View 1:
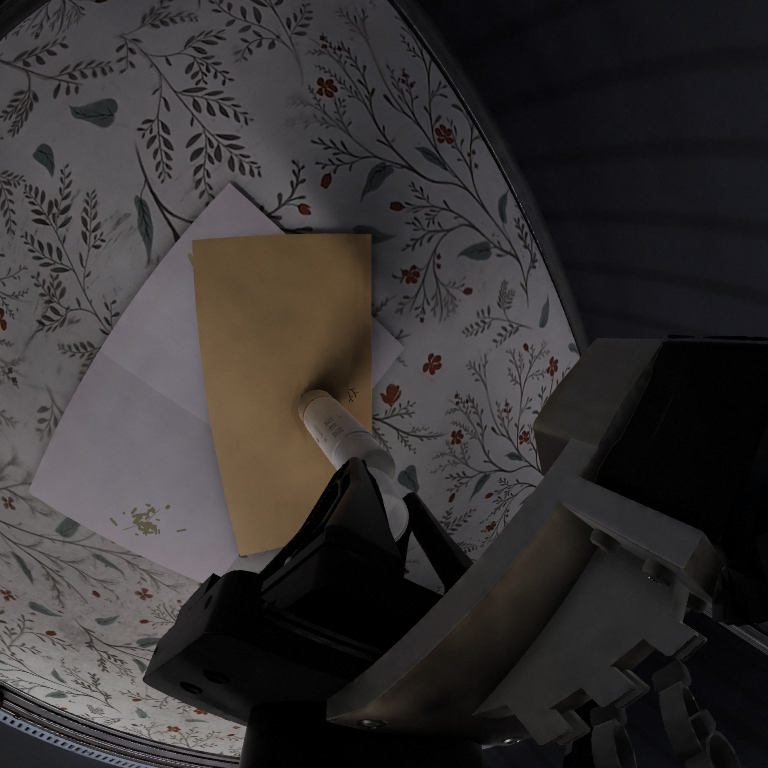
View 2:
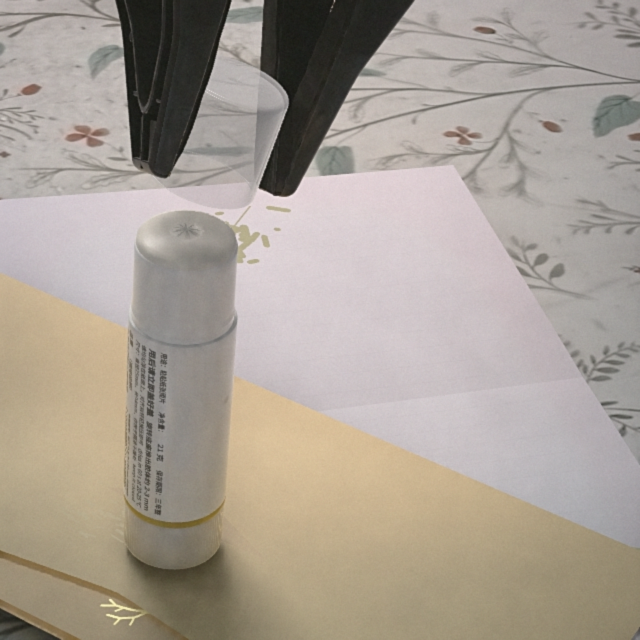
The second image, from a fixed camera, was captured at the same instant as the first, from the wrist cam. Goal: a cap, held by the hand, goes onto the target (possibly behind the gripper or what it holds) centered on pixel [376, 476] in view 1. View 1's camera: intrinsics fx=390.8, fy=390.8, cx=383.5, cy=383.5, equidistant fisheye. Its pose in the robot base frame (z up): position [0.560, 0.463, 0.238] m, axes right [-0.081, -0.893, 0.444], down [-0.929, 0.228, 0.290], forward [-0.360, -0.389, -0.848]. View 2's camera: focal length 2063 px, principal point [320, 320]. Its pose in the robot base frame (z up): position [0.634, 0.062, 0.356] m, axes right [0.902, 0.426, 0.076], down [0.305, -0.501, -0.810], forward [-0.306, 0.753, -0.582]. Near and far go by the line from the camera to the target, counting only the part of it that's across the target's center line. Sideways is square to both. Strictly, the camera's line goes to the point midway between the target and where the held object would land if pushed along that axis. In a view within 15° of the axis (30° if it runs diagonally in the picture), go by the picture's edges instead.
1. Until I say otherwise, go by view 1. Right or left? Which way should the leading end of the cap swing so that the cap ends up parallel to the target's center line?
left
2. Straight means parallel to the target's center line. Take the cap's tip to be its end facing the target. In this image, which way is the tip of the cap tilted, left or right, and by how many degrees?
Right, 6 degrees
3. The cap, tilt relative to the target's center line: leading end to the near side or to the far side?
far side
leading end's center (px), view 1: [365, 495]
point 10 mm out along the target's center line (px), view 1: [385, 487]
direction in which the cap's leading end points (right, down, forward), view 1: [-0.22, -0.14, 0.97]
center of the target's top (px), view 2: [186, 229]
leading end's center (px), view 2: [199, 178]
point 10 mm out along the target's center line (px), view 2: [188, 191]
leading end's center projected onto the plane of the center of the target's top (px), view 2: [198, 207]
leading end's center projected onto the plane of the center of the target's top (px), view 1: [358, 486]
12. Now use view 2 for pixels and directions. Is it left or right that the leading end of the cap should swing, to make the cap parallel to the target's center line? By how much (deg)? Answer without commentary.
16 degrees right
